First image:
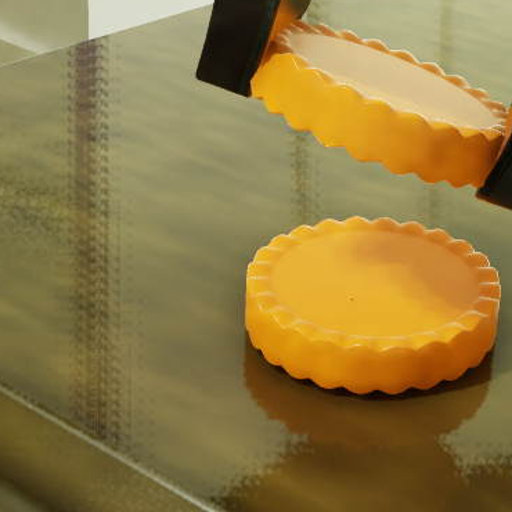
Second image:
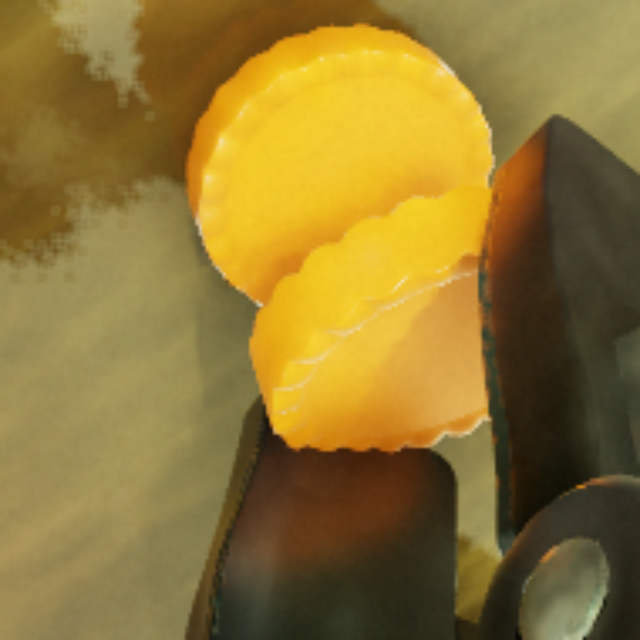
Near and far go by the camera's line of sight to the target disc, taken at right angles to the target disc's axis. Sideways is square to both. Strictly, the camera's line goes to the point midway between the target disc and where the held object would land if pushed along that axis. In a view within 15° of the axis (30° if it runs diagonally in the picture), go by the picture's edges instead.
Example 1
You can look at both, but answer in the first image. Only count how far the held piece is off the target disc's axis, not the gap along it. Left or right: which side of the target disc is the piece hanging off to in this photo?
left
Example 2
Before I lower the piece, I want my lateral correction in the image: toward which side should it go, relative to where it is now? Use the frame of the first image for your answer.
The right.
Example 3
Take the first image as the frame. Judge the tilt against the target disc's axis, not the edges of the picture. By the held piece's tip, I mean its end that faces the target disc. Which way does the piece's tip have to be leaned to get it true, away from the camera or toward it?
Away
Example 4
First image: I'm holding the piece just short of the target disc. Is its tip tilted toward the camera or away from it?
Toward the camera.
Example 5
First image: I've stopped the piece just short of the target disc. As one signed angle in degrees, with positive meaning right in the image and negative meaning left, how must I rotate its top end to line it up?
-18°
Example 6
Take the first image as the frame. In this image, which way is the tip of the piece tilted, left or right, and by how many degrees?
Left, 18 degrees
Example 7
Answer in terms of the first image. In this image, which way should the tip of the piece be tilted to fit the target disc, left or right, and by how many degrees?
Right, 18 degrees
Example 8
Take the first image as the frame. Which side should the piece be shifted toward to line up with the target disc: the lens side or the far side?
the far side
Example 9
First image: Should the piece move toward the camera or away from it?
away
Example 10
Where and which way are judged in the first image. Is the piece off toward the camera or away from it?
toward
